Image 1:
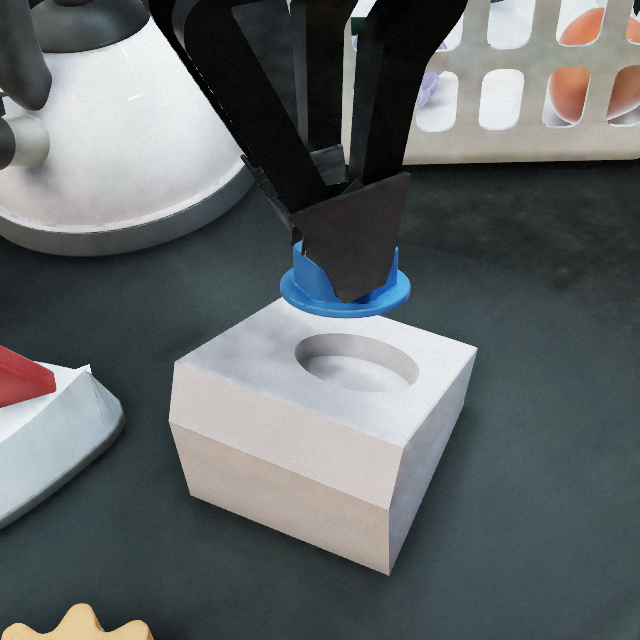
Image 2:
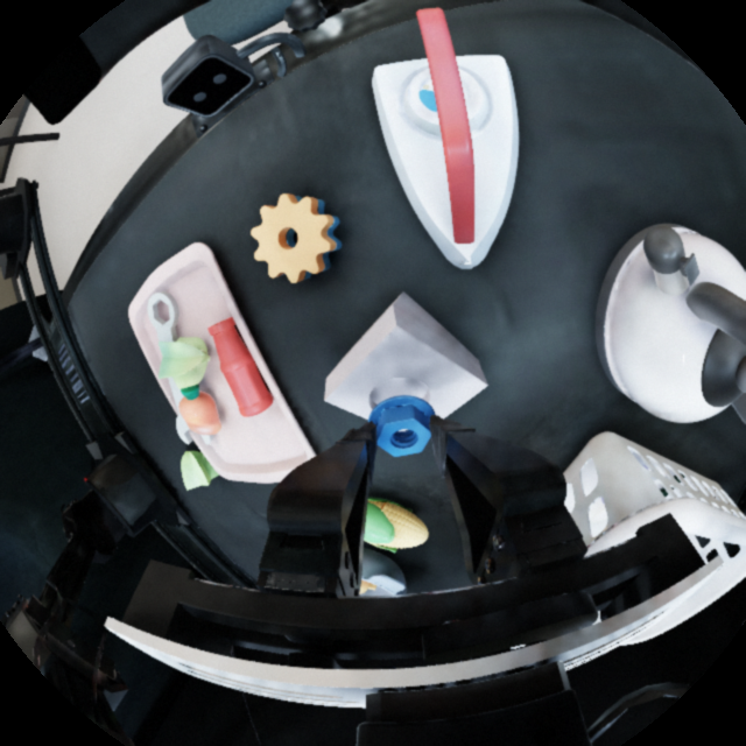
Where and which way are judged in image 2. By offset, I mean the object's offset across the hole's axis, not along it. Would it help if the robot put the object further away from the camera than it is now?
Yes

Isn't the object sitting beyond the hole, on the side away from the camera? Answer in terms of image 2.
No

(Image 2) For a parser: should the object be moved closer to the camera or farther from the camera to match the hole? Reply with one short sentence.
It should be moved farther from the camera.

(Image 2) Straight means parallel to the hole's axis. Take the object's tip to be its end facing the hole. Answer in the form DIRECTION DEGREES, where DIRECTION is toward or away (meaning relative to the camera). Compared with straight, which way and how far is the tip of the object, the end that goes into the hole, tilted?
away 10

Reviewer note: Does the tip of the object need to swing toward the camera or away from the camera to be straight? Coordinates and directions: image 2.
The tip needs to swing 10° toward the camera.
